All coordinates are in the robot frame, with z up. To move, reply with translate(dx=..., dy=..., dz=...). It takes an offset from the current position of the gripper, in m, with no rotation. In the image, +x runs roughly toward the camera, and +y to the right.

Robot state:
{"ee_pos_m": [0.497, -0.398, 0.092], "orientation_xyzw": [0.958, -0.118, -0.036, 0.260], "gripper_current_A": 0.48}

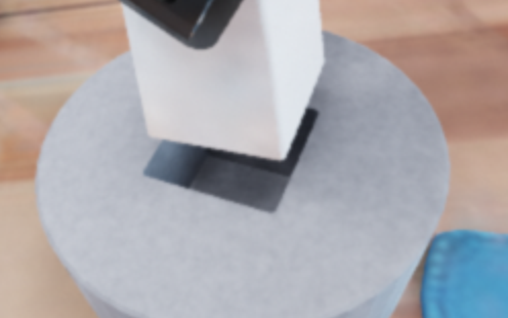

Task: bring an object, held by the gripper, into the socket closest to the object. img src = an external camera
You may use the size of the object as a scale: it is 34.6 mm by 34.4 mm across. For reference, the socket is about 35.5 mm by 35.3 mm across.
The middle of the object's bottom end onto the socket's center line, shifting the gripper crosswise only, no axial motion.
translate(dx=0.005, dy=-0.001, dz=0.000)
